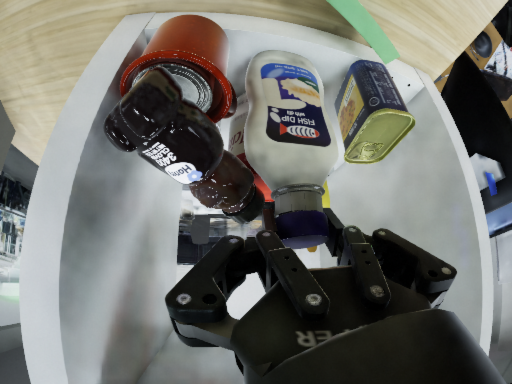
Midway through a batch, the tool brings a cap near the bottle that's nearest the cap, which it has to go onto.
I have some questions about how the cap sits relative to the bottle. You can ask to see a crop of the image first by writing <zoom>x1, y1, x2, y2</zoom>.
<zoom>250, 190, 360, 300</zoom>
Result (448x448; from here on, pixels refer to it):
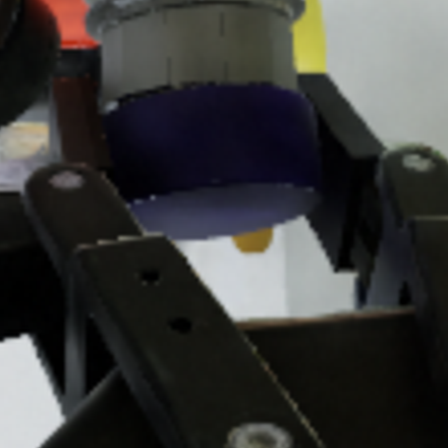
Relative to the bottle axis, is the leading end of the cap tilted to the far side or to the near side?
Far side
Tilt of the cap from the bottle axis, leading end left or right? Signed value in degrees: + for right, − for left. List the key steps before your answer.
Leading end at [200, 124]
10 mm back along its center line: [205, 178]
If it were straight, that would be at [203, 180]
The difference has a component of 2.1 px right
At about 5.71 px/mm, that's 2.1 / 5.71 = 0.4 mm
Its rear end leans asin(0.4 / 10) = 2° that way, so its leading end points left
Answer: -2
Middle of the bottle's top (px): [201, 107]
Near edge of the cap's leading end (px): [196, 81]
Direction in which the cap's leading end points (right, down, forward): [-0.02, -0.89, 0.46]
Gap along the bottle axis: 3.1 mm
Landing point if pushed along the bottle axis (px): [199, 107]
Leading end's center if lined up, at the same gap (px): [202, 124]
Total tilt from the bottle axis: 8°
